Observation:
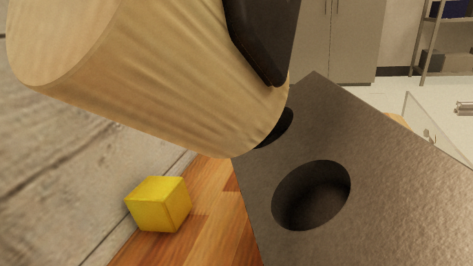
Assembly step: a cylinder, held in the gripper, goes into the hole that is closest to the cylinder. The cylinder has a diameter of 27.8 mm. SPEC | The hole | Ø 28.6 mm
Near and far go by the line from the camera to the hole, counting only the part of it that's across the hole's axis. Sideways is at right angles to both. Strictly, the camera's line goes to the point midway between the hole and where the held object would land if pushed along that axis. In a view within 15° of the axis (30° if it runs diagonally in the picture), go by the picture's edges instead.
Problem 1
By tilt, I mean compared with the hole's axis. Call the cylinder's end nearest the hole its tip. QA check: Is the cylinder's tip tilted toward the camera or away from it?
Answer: The tip is tilted 26.7° away from the camera.

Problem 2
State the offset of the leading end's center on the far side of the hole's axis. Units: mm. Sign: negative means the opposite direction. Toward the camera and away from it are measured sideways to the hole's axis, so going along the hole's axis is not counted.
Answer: -2

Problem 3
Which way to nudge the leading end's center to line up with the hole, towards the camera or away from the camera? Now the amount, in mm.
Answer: Away, 2 mm

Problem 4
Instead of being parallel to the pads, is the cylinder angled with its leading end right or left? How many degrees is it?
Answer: 0.0°

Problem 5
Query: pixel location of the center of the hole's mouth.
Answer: (308, 192)

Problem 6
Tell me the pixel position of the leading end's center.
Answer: (231, 96)

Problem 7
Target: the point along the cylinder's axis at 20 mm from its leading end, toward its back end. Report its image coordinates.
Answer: (145, 29)

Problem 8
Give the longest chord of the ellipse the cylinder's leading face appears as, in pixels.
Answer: 133 px

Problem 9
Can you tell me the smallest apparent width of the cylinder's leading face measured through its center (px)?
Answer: 98 px

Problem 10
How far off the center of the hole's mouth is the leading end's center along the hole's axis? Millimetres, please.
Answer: 40 mm

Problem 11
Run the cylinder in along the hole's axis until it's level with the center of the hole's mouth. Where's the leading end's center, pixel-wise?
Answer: (307, 199)
